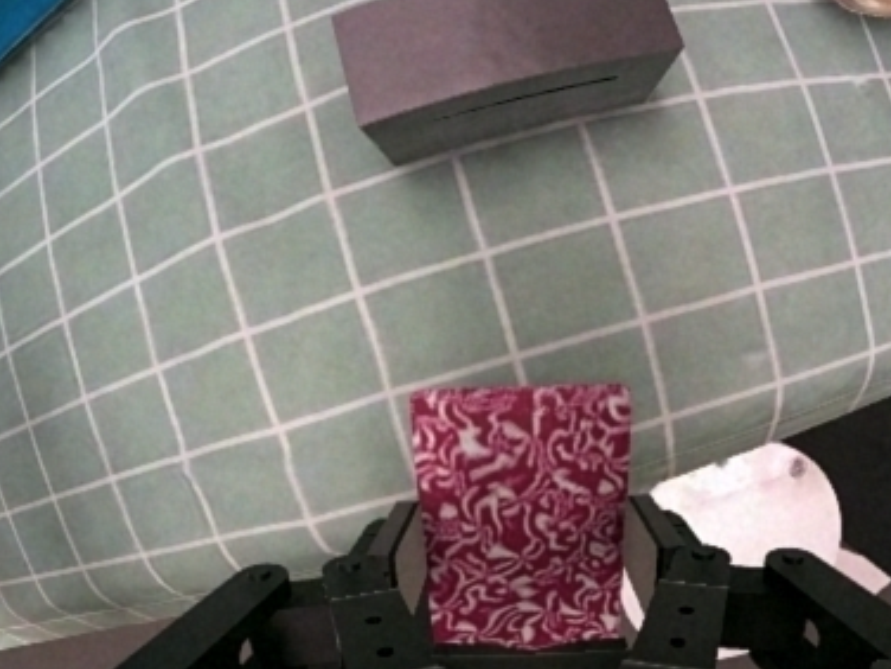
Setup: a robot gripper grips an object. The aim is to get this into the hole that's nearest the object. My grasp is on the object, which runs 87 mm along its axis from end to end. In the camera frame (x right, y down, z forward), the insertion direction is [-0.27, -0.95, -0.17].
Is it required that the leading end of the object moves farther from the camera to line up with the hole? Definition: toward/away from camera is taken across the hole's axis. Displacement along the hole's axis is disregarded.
yes
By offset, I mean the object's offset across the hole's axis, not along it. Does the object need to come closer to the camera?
No.
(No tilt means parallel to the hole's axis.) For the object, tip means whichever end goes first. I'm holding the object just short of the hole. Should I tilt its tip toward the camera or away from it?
Away from the camera.
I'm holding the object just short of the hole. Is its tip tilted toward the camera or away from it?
Toward the camera.
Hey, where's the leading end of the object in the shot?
(520, 386)
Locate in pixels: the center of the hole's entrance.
(526, 96)
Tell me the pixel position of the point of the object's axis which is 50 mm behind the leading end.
(525, 560)
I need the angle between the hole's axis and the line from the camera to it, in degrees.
70°
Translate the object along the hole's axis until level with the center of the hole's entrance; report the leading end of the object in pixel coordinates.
(434, 86)
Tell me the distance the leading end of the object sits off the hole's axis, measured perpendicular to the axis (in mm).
36.7 mm
